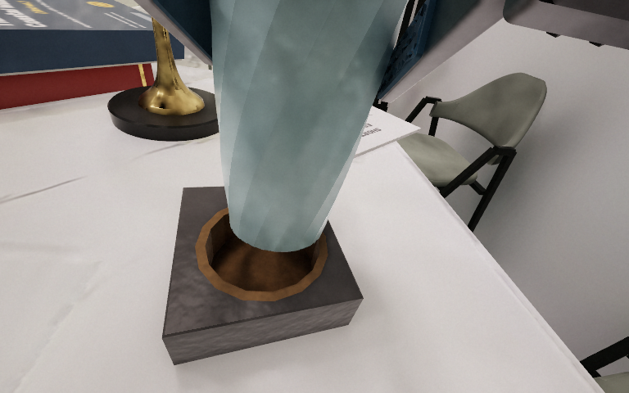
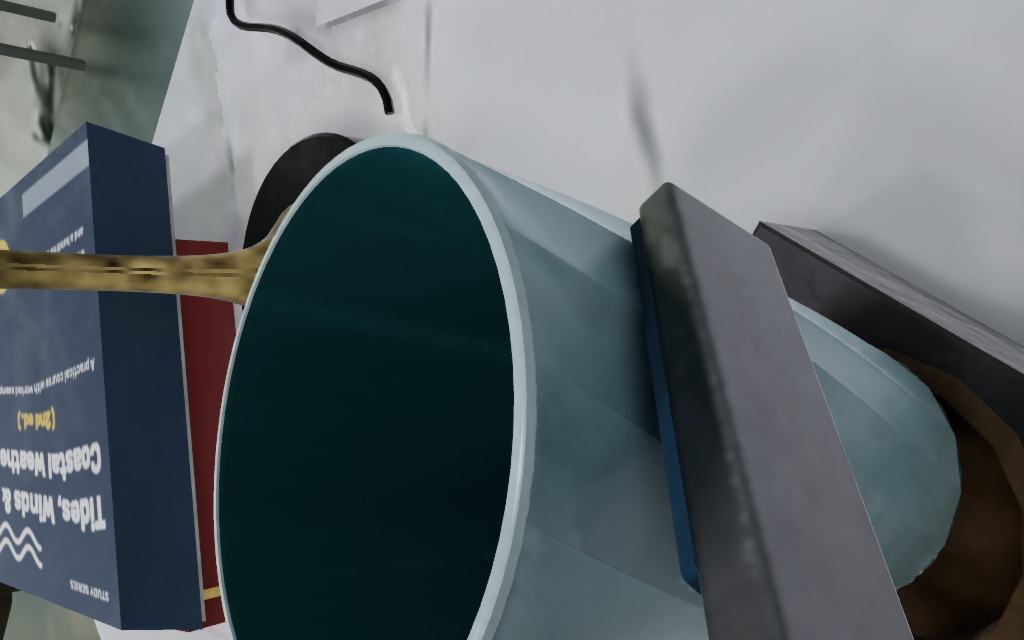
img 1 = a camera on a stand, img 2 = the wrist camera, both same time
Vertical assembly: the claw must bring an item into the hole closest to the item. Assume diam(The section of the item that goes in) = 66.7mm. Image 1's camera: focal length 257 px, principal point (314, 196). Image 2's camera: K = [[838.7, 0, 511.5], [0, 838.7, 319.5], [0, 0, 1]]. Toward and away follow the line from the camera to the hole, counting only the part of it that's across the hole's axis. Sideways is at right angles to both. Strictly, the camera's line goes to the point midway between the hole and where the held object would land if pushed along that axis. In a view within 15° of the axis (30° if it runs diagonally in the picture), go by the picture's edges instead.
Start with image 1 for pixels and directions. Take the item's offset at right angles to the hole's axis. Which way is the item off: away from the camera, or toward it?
away

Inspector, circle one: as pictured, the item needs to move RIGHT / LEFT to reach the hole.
Left

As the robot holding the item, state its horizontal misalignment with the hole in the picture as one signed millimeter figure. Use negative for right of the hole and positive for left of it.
-6.3 mm

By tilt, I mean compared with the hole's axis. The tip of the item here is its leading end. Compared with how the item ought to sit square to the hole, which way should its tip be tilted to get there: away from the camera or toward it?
Away from the camera

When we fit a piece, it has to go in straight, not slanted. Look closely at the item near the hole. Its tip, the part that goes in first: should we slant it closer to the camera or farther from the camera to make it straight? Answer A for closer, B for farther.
B
